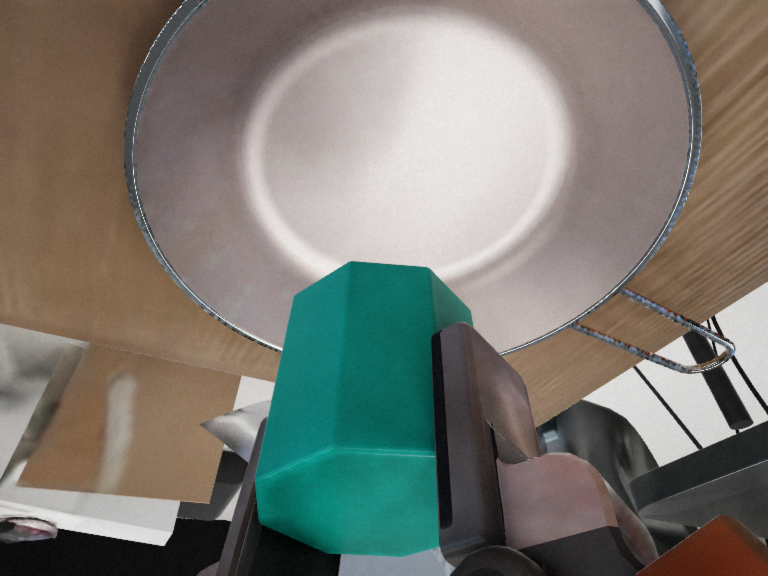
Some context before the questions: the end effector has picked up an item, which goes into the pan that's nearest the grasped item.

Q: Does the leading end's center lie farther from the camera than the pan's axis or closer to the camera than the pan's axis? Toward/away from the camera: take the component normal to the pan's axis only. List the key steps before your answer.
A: Leading end at [379, 327], pan at [409, 231]
Gap along the axis ≈ 28.9 mm
Pushed straight in, it lands at [376, 238]
Its miss has a component of 5.2 px farther from the camera
Scale that way ≈ 2.87 px/mm
Offset = 5.2 / 2.87 = 1.8 mm
Final answer: Farther
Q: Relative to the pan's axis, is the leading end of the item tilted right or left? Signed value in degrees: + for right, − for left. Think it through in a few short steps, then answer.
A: Leading end at [379, 327]
30 mm back along its center line: [377, 451]
If it were straight, that would be at [383, 460]
The difference has a component of 4.8 px left
At about 5.6 px/mm, that's 4.8 / 5.6 = 0.9 mm
Its tail end leans asin(0.9 / 30) = 2° that way, so its leading end points right
Final answer: 2
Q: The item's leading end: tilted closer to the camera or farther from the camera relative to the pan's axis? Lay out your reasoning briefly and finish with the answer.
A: Leading end at [379, 327]
30 mm back along its center line: [377, 451]
If it were straight, that would be at [383, 460]
The difference has a component of 8.3 px closer to the camera
At about 2.29 px/mm, that's 8.3 / 2.29 = 3.6 mm
Its tail end leans asin(3.6 / 30) = 7° that way, so its leading end points farther from the camera
Final answer: Farther
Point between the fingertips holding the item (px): [388, 399]
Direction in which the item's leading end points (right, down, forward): [0.01, -0.66, 0.75]
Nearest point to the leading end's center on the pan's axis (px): [418, 320]
